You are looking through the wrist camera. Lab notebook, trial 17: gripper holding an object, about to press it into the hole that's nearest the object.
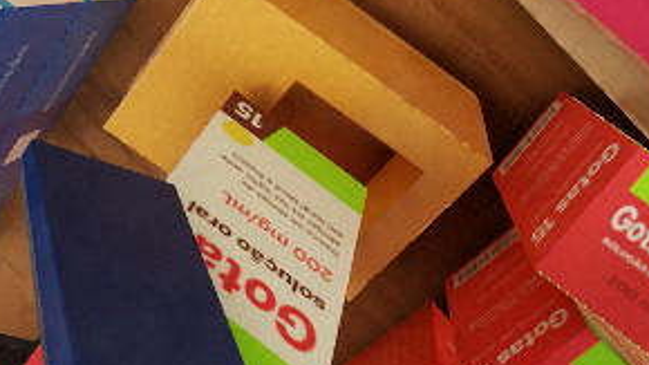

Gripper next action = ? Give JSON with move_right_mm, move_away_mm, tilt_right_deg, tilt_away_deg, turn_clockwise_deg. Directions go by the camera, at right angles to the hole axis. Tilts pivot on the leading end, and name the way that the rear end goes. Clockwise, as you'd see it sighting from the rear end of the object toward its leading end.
{"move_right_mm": 13.4, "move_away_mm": 1.8, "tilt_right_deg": 5, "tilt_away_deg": 7, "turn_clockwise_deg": 2}
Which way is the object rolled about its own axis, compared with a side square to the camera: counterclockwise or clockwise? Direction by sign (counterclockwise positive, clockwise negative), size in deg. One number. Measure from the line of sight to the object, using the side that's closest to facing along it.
-11.2
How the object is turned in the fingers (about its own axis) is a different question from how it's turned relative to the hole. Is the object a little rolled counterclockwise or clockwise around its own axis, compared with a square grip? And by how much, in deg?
clockwise, 0.1°
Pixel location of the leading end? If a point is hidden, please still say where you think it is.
(261, 186)
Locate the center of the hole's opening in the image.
(319, 171)
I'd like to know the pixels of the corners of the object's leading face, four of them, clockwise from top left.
(235, 88), (368, 188), (287, 281), (162, 185)
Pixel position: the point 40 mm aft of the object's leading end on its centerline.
(223, 264)
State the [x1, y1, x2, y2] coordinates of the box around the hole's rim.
[219, 79, 425, 256]
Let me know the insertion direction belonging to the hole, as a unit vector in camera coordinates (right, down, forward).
[0.22, -0.37, 0.90]
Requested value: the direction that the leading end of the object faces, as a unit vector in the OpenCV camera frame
[0.29, -0.25, 0.92]
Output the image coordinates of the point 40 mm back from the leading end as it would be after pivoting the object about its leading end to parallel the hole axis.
(237, 288)
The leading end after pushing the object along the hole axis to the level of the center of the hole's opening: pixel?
(269, 155)
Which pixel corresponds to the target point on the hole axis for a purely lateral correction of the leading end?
(315, 204)
